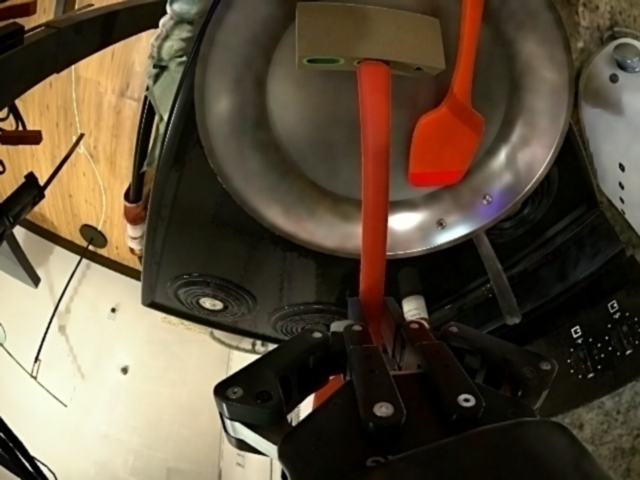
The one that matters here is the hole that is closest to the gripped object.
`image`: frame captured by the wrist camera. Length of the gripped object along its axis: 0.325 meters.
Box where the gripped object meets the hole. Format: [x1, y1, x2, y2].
[300, 10, 450, 160]
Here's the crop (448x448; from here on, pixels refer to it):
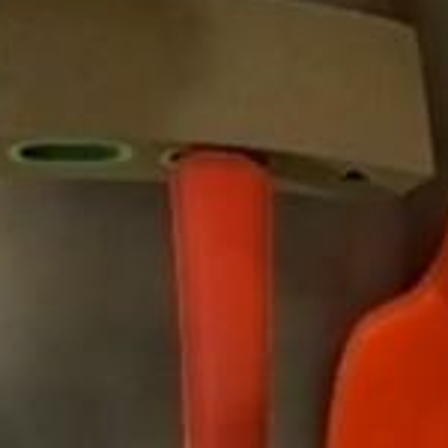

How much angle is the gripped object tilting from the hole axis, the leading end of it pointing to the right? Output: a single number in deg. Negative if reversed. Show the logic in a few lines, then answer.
Leading end at [219, 157]
50 mm back along its center line: [226, 387]
If it were straight, that would be at [230, 391]
The difference has a component of 4.0 px to the left
At about 5.12 px/mm, that's 4.0 / 5.12 = 0.8 mm
Its tail end leans asin(0.8 / 50) = 1° that way, so its leading end points to the right
=> 1

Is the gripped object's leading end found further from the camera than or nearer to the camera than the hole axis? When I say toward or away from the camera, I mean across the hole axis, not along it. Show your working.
Leading end at [219, 157], hole at [219, 160]
Gap along the axis ≈ 2.3 mm
Pushed straight in, it lands at [219, 147]
Its miss has a component of 12.8 px nearer to the camera
Scale that way ≈ 1.7 px/mm
Offset = 12.8 / 1.7 = 7.5 mm
=> Nearer

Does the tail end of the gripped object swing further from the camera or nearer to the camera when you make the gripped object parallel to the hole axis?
Further
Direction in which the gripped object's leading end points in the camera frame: [0.01, -0.99, -0.15]
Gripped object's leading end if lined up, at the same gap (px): [220, 169]
